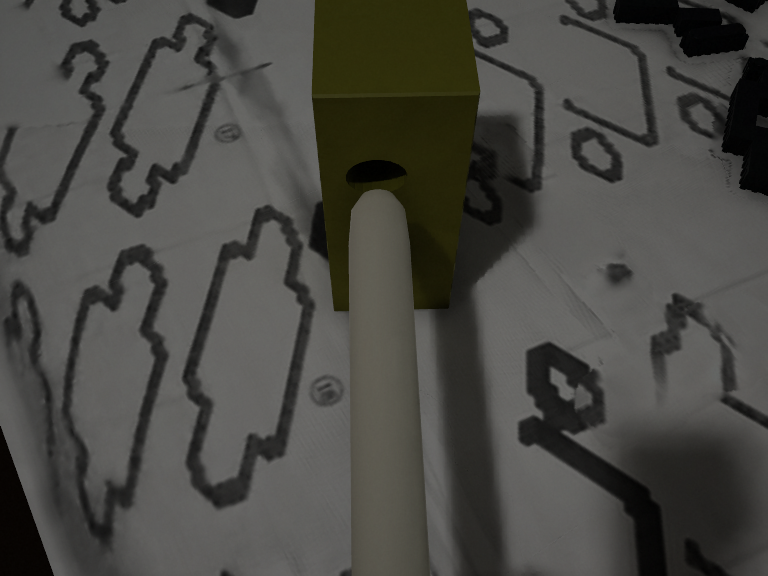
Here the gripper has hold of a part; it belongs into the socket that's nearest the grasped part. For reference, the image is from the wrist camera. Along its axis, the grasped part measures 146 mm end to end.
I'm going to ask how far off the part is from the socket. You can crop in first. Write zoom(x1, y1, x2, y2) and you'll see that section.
zoom(190, 50, 540, 400)
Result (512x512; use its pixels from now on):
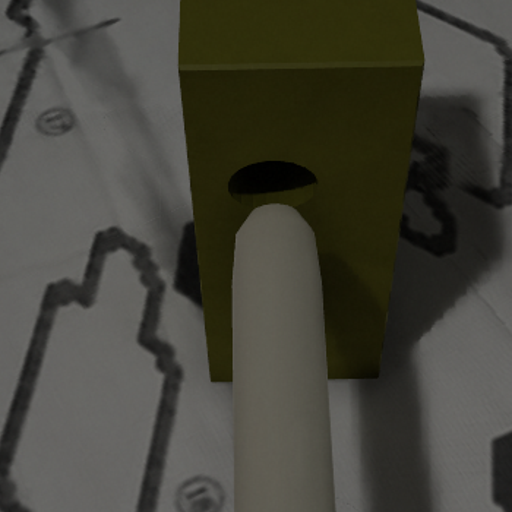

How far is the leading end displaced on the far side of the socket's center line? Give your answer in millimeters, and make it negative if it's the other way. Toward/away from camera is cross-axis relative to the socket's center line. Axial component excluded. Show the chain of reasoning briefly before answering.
Leading end at [274, 215], socket at [273, 186]
Gap along the axis ≈ 8.6 mm
Pushed straight in, it lands at [272, 171]
Its miss has a component of 14.5 px closer to the camera
Scale that way ≈ 4.6 px/mm
Offset = 14.5 / 4.6 = 3.2 mm
Answer: -3.2

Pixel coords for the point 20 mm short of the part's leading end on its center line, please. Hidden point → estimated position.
[278, 328]

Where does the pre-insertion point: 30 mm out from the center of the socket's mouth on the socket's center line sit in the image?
[278, 351]

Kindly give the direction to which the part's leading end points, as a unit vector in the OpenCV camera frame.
[-0.03, -0.82, 0.57]

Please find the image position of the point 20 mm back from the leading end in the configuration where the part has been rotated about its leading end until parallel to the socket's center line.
[278, 329]

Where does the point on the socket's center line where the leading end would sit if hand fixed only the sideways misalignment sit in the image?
[274, 229]

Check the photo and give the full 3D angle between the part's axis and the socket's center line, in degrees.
1
